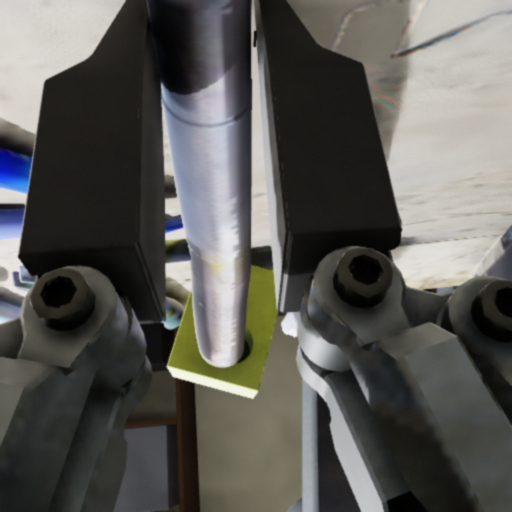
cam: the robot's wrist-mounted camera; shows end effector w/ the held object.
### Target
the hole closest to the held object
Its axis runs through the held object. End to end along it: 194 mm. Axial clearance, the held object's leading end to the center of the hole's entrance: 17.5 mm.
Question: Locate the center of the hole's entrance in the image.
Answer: (230, 341)

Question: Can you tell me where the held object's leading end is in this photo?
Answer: (221, 346)

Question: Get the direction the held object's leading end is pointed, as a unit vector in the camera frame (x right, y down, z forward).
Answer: [-0.04, 0.48, 0.88]

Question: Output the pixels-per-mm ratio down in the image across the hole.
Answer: 2.2

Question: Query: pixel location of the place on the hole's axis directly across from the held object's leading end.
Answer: (231, 333)

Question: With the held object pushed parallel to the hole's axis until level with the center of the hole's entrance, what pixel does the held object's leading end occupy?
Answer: (221, 353)

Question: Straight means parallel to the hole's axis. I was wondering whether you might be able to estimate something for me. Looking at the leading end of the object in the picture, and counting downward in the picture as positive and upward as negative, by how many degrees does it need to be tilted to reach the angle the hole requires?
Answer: -9°

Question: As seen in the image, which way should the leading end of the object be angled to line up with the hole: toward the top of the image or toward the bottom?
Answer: top

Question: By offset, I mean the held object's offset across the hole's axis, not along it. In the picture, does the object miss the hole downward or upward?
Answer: It misses downward in the picture.

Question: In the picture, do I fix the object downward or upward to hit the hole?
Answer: Fix it upward in the picture.

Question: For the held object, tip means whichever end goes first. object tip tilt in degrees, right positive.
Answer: 2
